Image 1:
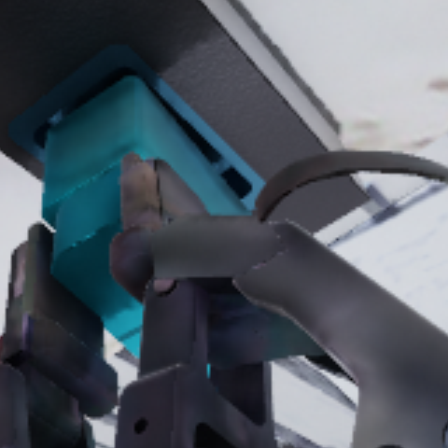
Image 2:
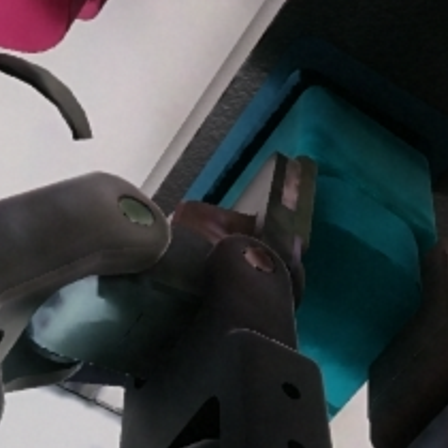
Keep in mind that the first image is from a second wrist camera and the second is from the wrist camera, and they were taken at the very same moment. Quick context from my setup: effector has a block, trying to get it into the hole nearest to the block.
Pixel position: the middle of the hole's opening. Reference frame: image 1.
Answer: (149, 164)
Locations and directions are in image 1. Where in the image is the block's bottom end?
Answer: (154, 178)
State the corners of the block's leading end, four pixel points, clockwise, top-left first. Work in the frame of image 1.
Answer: (41, 132), (134, 70), (257, 219), (171, 267)
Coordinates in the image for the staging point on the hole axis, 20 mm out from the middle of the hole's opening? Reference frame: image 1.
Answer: (160, 211)
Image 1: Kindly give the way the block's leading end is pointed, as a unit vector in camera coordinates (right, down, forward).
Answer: [-0.04, -0.63, 0.78]
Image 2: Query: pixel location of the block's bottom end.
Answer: (288, 230)
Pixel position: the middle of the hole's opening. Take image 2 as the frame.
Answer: (289, 211)
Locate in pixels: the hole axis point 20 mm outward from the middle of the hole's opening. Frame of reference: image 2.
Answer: (277, 265)
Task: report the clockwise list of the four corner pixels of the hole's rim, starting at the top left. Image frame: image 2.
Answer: (300, 60), (442, 148), (279, 338), (152, 268)
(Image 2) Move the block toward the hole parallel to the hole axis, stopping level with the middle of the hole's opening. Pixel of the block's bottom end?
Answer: (292, 212)
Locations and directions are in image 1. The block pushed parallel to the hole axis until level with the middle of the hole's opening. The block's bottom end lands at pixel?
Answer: (150, 162)
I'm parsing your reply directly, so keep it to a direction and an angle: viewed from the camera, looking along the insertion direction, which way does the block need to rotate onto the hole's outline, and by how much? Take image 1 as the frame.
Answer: counterclockwise 2.7°
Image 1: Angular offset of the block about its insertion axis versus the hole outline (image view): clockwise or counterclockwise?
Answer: clockwise
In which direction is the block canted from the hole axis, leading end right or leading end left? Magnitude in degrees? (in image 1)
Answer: right, 5.7°
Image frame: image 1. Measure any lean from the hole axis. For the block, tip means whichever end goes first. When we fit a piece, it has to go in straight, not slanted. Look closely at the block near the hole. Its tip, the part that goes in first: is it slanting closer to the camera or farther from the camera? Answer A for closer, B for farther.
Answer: B
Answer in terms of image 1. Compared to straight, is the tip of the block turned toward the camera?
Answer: No
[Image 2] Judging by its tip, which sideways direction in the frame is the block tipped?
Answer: Left
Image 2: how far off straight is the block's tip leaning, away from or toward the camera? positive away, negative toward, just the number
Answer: +10.0°
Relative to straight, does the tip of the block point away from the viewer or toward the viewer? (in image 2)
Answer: away
